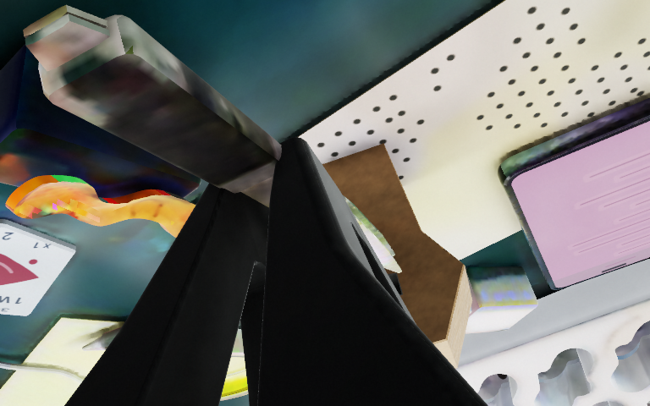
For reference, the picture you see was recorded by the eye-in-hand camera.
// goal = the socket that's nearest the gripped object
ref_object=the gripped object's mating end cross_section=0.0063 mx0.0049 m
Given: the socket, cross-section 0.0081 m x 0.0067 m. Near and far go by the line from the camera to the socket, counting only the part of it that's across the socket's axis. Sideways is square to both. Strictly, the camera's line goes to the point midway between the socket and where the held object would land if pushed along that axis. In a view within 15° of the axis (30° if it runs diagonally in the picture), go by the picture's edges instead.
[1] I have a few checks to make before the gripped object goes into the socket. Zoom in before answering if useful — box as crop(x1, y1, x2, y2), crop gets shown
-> crop(310, 190, 450, 330)
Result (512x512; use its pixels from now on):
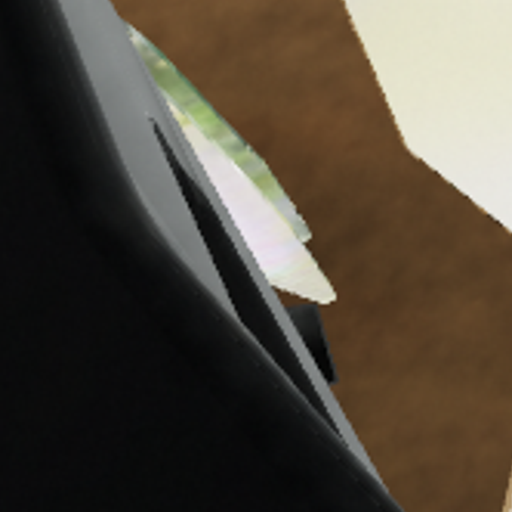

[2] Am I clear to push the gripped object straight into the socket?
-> Not yet. Swing the gripped object's rear end 7° to the right and 14° away from the viewer, pivoting on its leading end. Twist it 4° clockwise, as seen from its rear end. Shift the gripped object 5 mm to the left and 2 mm toward the viewer. Then guide it straight in.

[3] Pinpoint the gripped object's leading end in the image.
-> (315, 266)

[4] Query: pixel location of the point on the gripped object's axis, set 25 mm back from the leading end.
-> (250, 221)

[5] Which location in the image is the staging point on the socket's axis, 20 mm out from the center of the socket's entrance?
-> (238, 261)

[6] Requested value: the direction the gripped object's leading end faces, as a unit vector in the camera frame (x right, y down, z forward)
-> [0.30, 0.23, 0.93]

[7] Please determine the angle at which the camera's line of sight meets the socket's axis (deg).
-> 24°

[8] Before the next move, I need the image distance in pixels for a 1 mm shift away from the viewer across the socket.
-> 10.8

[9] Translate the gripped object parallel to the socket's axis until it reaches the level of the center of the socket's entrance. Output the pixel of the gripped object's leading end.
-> (335, 308)
